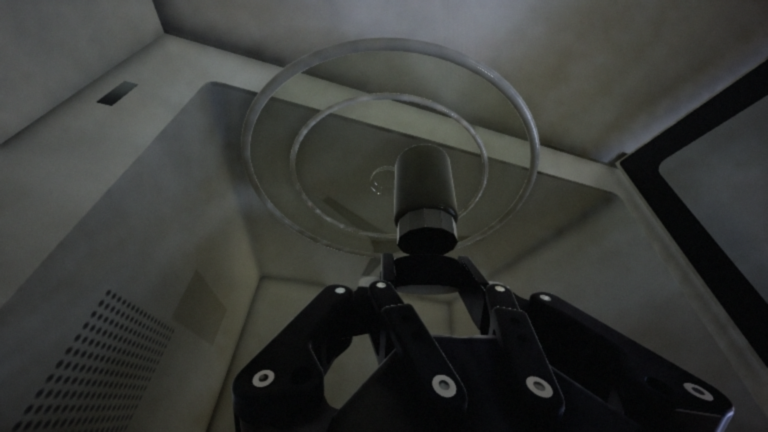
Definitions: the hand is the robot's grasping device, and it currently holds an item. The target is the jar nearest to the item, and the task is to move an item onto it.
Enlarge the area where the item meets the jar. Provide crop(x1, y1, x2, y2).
crop(370, 190, 500, 320)
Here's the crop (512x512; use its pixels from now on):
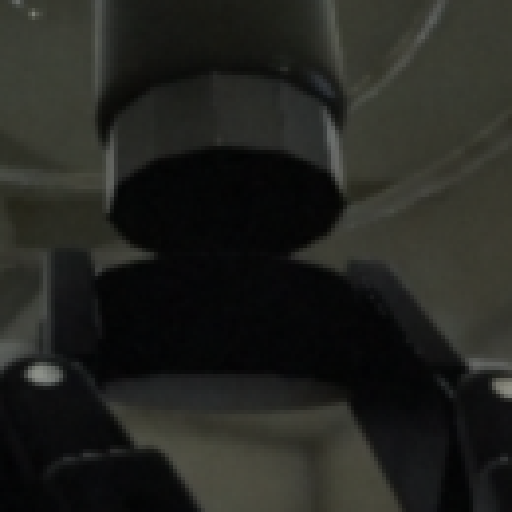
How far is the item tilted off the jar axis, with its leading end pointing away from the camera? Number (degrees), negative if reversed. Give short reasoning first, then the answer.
Leading end at [216, 286]
10 mm back along its center line: [218, 348]
If it were straight, that would be at [219, 344]
The difference has a component of 5.6 px away from the camera
At about 2.61 px/mm, that's 5.6 / 2.61 = 2.1 mm
Its rear end leans asin(2.1 / 10) = 12° that way, so its leading end points towards the camera
Answer: -12
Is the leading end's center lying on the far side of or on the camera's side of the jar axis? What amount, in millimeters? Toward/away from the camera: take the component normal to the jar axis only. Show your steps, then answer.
Leading end at [216, 286], jar at [225, 211]
Gap along the axis ≈ 7.9 mm
Pushed straight on, it lands at [213, 242]
Its miss has a component of 30.7 px away from the camera
Scale that way ≈ 3.09 px/mm
Offset = 30.7 / 3.09 = 9.9 mm
Answer: far side, 9.9 mm
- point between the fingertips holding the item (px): [209, 315]
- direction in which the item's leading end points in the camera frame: [0.03, -0.91, 0.41]
